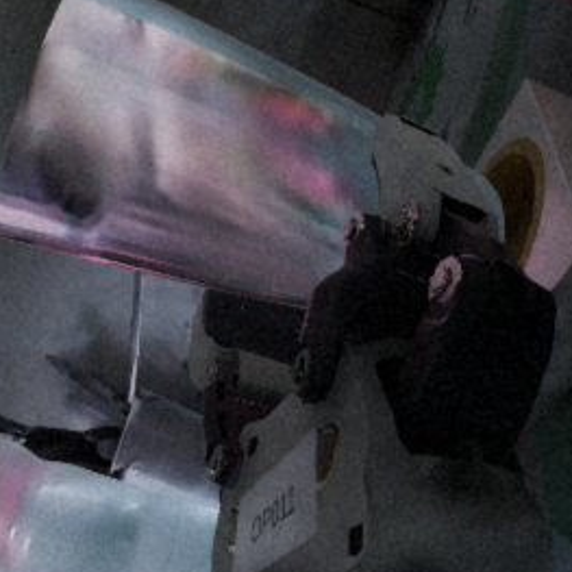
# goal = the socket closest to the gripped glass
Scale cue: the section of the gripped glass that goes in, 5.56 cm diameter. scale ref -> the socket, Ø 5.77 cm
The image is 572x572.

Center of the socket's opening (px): [488, 235]
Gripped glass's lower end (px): [450, 251]
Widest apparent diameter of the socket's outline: 175 px
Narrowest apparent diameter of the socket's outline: 66 px
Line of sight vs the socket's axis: 68 degrees
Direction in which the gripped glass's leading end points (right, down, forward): [0.84, 0.30, 0.46]
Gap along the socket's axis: 12.2 mm
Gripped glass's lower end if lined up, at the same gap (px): [455, 223]
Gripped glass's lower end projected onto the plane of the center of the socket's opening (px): [483, 263]

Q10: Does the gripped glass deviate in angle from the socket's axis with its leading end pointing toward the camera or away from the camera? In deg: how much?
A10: 17 degrees away

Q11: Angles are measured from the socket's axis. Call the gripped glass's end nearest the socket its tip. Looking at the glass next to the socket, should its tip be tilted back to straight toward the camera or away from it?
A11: Its tip should be tilted back toward the camera.

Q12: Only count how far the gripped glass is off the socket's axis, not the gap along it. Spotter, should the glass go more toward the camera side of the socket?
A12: No
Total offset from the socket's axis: 9.9 mm
